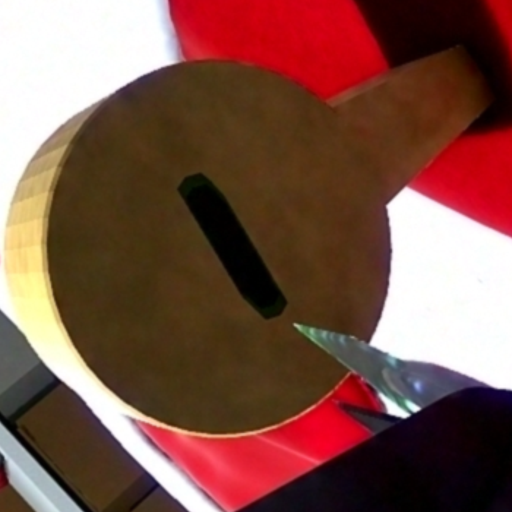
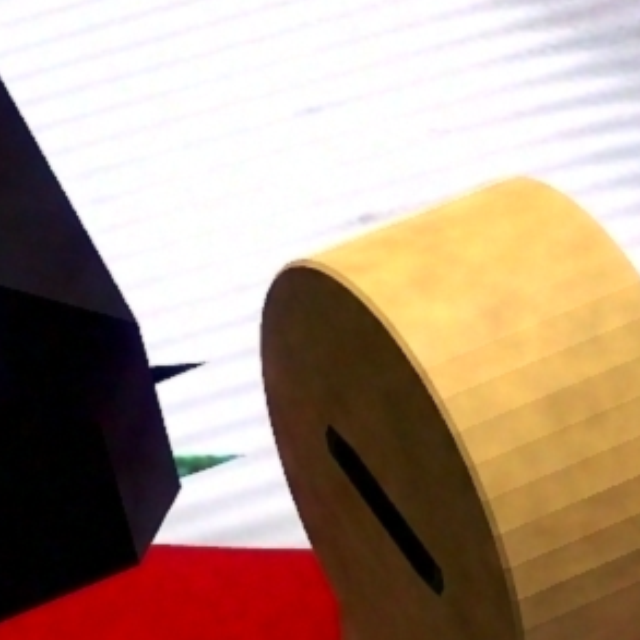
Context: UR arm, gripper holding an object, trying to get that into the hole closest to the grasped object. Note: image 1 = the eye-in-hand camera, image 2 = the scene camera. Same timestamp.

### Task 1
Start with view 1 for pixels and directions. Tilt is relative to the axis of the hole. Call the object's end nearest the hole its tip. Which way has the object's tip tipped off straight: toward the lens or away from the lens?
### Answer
Away from the lens, by 2°.
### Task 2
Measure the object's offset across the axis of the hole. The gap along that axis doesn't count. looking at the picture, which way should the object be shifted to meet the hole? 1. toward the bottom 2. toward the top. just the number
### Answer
2
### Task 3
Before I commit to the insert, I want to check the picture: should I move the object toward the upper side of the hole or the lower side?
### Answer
Move it toward the upper side in the picture.
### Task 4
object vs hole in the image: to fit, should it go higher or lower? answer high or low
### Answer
high
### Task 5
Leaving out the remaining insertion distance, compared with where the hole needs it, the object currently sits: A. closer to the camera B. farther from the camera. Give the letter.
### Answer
B
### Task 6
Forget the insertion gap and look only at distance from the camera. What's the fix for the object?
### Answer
Move it toward the camera.
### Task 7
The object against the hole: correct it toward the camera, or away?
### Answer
toward the camera
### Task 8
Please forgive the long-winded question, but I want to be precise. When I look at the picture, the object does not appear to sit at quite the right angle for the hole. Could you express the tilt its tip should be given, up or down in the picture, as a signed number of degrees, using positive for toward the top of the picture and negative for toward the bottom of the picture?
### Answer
-10°
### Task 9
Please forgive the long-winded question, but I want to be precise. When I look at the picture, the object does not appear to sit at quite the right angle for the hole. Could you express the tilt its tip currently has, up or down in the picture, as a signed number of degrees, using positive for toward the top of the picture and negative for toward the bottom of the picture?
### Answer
+10°
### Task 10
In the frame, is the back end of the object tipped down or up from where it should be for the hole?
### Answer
down
